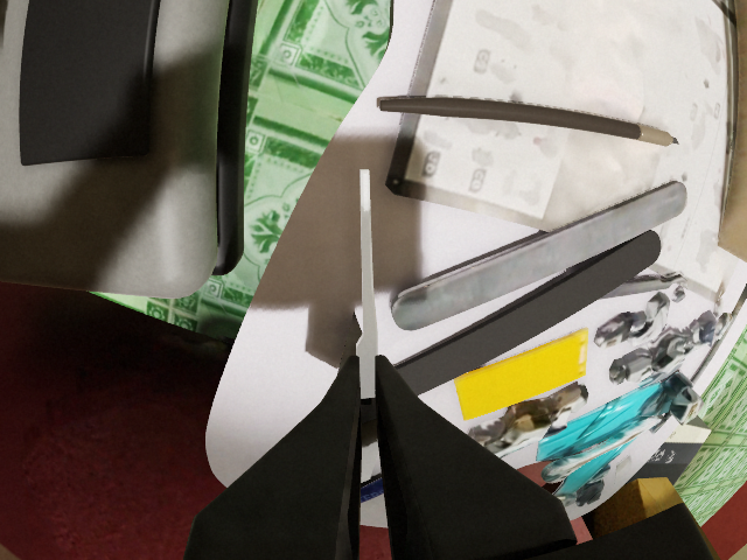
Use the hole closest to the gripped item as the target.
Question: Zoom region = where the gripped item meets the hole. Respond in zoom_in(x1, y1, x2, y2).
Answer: zoom_in(310, 320, 430, 440)
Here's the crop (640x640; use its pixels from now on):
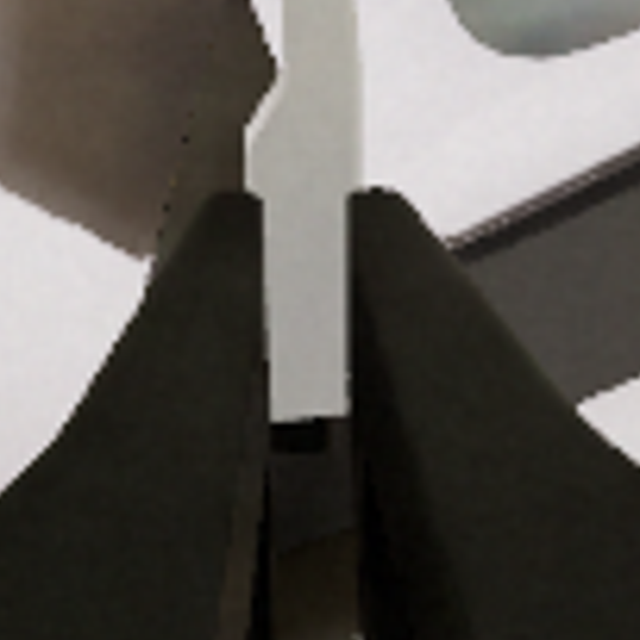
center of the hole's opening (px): (271, 432)
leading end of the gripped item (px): (309, 412)
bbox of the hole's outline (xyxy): [208, 409, 332, 454]
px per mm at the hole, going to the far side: 10.6
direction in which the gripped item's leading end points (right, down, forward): [0.02, 0.89, 0.45]
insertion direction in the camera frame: [-0.18, 0.90, 0.39]
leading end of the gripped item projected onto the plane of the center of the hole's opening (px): (302, 443)

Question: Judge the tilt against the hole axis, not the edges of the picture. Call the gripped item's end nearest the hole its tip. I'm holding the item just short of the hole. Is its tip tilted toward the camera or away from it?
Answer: Away from the camera.

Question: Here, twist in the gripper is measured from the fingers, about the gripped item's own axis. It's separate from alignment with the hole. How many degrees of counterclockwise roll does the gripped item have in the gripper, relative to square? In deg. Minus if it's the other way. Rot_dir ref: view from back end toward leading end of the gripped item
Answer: 5

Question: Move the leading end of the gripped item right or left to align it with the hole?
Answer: left

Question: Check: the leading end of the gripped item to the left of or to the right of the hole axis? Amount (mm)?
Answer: right, 2.0 mm

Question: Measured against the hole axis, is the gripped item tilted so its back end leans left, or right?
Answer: left

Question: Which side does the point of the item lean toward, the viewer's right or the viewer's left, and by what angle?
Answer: The viewer's right, 11°
